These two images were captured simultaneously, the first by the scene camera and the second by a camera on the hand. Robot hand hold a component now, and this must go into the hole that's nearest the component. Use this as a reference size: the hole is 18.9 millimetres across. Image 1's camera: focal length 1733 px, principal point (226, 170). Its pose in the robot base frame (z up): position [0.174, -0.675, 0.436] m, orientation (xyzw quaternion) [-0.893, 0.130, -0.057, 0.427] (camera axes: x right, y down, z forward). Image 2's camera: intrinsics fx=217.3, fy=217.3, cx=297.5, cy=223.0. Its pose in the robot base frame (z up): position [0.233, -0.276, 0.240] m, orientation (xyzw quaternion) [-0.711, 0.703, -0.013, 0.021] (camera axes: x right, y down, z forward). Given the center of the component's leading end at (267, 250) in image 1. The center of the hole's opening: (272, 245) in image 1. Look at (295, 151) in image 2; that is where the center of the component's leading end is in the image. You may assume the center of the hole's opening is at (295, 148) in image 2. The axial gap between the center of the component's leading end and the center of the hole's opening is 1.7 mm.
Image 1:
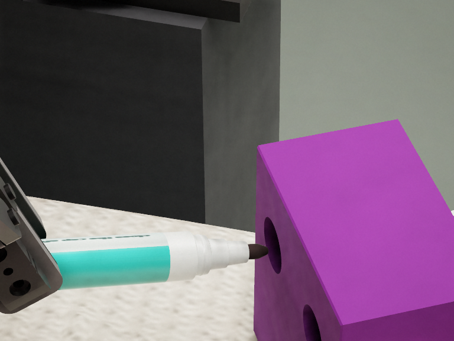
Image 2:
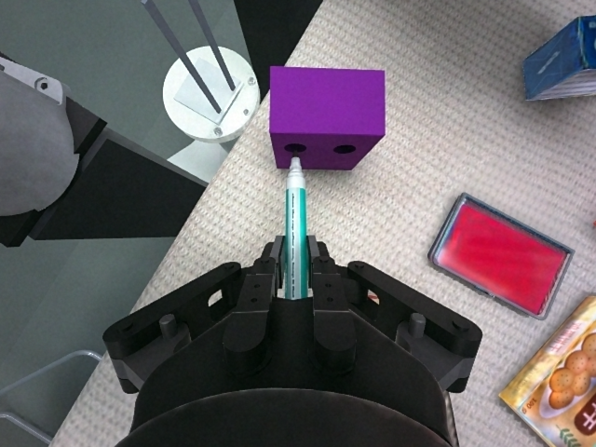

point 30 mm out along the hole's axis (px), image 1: (183, 263)
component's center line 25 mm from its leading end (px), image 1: (195, 255)
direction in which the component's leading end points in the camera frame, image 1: [0.94, -0.04, 0.34]
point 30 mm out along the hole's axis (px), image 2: (294, 183)
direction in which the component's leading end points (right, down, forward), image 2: [-0.01, -0.97, 0.24]
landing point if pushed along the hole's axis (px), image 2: (295, 149)
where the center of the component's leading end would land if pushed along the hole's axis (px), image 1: (272, 249)
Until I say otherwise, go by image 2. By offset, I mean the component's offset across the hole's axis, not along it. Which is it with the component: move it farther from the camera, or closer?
Move it closer to the camera, 1.7 mm.
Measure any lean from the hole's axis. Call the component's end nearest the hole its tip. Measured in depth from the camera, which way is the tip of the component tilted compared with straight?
Away from the camera
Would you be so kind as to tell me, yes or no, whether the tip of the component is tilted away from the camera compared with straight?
Yes
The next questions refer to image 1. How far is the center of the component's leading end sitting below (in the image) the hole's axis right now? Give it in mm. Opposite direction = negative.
1.3
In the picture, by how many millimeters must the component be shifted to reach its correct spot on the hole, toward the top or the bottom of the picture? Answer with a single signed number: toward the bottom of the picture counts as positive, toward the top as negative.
-1.3 mm
